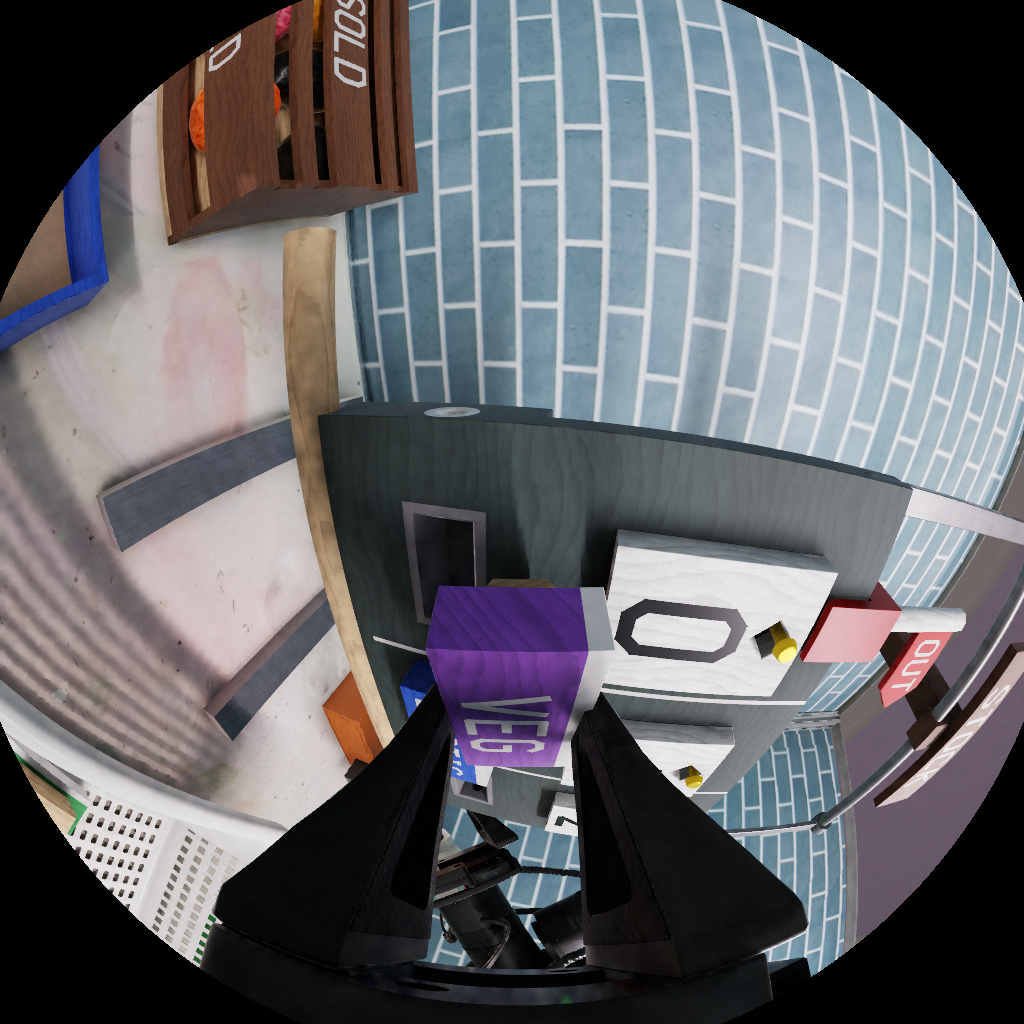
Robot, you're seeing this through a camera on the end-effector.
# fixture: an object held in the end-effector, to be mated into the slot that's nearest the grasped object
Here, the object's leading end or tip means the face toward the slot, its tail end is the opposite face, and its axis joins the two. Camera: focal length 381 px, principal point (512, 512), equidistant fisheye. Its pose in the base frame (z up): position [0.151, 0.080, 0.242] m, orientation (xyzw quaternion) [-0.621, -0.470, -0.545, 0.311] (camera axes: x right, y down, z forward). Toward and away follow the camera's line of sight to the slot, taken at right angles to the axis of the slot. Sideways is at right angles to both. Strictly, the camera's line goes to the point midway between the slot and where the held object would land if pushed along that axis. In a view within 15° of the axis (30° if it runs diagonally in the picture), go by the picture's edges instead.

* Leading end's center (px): (520, 620)
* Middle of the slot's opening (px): (446, 575)
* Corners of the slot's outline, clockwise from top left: (413, 514), (473, 523), (477, 628), (425, 616)
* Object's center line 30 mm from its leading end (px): (518, 708)
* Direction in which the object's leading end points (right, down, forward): [0.02, -0.59, 0.81]
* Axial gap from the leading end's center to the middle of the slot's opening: 7.7 mm
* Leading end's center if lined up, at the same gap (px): (437, 588)
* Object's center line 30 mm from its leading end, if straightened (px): (490, 694)
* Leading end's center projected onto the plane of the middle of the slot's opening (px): (525, 605)

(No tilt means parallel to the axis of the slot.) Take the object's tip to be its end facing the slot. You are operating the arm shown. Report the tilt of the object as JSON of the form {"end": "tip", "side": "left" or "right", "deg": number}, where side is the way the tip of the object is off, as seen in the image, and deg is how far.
{"end": "tip", "side": "left", "deg": 17}

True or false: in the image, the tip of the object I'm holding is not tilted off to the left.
False

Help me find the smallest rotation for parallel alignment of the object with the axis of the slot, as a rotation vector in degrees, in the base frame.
[14, 1, -11]

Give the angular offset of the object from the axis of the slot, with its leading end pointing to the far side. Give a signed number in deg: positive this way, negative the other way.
-5

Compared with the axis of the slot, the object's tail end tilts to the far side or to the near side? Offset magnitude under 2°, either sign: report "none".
Far side

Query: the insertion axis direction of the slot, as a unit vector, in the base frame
[-0.05, 1.00, 0.01]

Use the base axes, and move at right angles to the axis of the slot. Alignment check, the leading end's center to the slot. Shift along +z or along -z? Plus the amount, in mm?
-z, 27.2 mm

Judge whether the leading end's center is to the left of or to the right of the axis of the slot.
Right

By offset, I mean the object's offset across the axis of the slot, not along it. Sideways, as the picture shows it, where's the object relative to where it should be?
Too far right
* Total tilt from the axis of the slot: 18°
